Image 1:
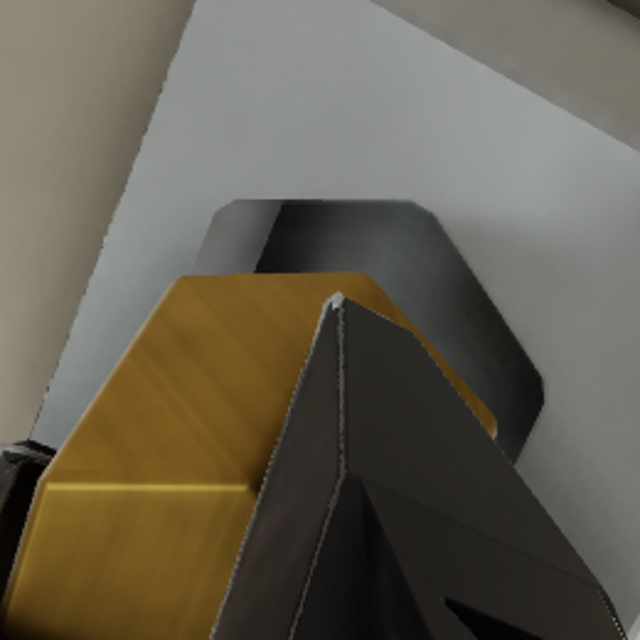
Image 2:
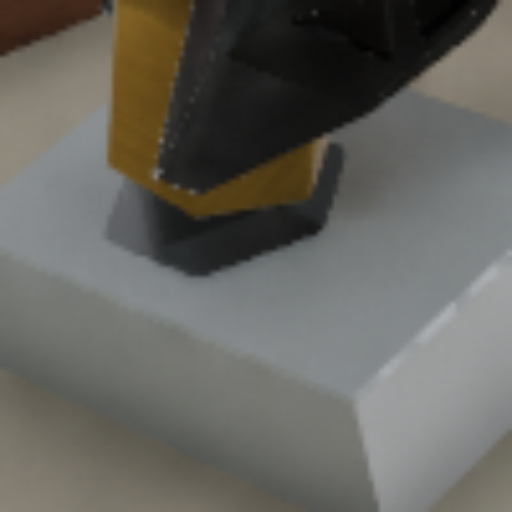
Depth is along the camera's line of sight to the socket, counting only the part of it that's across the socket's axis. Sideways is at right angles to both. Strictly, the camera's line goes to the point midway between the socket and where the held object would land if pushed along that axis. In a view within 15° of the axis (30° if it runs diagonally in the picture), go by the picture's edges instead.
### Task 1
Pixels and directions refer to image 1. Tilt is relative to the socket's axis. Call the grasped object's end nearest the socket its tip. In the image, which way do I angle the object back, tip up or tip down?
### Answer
Tip down

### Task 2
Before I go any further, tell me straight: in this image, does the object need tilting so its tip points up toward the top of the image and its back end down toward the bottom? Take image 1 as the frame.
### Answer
No
